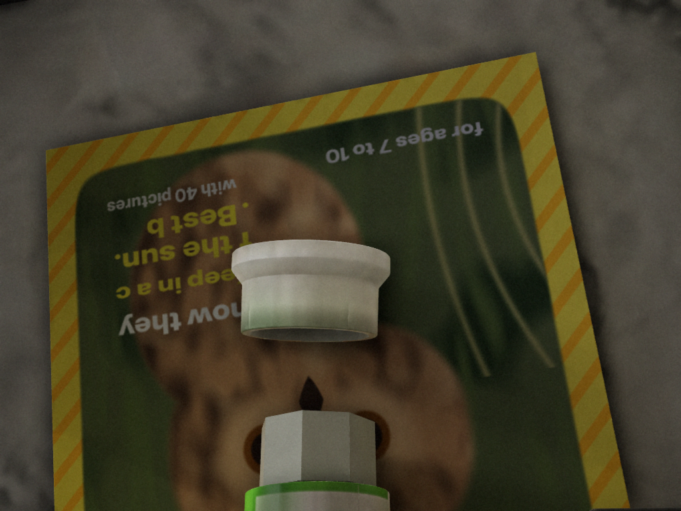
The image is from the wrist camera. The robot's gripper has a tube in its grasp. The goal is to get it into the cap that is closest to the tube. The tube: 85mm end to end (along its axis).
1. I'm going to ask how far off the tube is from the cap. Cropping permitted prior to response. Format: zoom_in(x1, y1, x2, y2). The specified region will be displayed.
zoom_in(220, 261, 470, 511)
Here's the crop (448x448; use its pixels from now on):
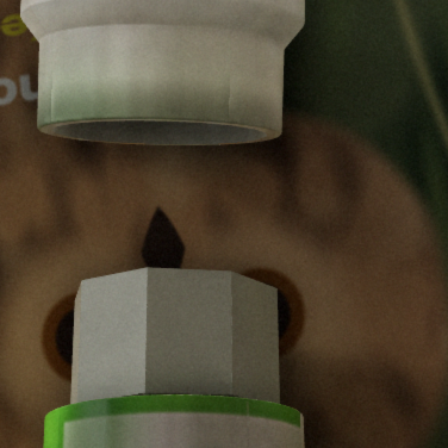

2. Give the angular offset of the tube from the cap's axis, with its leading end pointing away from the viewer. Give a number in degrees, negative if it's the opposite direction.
15

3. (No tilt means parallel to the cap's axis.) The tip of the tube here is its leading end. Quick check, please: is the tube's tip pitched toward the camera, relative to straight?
No

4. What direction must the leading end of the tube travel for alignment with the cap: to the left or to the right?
left

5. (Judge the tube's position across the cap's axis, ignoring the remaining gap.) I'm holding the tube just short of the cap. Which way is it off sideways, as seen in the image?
Right.

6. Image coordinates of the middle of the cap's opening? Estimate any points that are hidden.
[159, 133]

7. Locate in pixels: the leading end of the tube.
[174, 293]

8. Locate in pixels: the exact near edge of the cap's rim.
[159, 120]

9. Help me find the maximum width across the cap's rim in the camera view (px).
213

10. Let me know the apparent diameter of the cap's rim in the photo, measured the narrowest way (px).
23

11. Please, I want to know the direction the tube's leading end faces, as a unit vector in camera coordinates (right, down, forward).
[-0.01, -0.90, 0.45]

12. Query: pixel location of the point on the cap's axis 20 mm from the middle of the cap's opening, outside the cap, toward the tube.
[154, 306]

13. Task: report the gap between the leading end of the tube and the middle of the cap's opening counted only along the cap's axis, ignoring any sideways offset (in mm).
19

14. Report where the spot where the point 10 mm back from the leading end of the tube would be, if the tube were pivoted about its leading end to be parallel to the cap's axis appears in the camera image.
[172, 383]

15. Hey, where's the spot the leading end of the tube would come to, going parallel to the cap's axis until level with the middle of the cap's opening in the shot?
[178, 133]
